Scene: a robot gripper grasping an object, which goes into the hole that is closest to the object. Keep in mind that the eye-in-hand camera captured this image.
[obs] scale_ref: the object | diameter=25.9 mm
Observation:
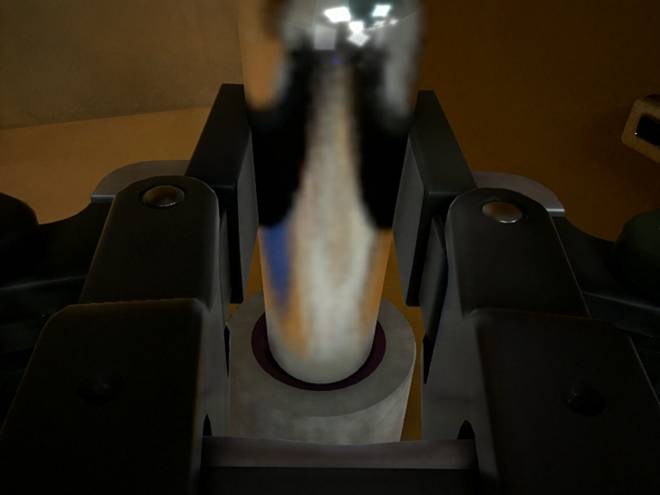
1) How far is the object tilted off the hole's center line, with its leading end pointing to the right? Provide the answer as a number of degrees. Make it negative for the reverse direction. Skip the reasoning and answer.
0
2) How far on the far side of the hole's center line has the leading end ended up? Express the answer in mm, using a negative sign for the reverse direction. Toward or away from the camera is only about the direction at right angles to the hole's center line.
-4.6
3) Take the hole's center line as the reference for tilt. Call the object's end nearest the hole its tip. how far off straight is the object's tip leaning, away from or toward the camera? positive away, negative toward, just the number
+14°
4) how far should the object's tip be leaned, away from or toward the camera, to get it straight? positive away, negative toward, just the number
-14°
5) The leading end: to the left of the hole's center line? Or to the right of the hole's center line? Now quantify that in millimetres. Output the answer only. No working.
right, 0.4 mm
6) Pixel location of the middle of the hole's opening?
x=318, y=337
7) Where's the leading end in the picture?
x=320, y=338
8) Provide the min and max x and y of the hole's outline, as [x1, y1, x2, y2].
[261, 299, 376, 382]
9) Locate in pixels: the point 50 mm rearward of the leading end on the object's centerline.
x=326, y=196
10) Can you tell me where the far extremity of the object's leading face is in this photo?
x=322, y=296
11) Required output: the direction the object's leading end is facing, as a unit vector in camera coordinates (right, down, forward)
[-0.03, 0.64, 0.76]
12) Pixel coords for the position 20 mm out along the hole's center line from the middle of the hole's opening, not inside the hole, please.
x=321, y=278
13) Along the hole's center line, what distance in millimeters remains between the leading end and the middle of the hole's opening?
4.2 mm
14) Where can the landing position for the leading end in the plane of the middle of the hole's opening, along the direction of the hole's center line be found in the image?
x=319, y=350
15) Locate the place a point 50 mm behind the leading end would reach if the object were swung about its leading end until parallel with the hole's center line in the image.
x=328, y=159
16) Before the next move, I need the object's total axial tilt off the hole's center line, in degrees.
14 degrees
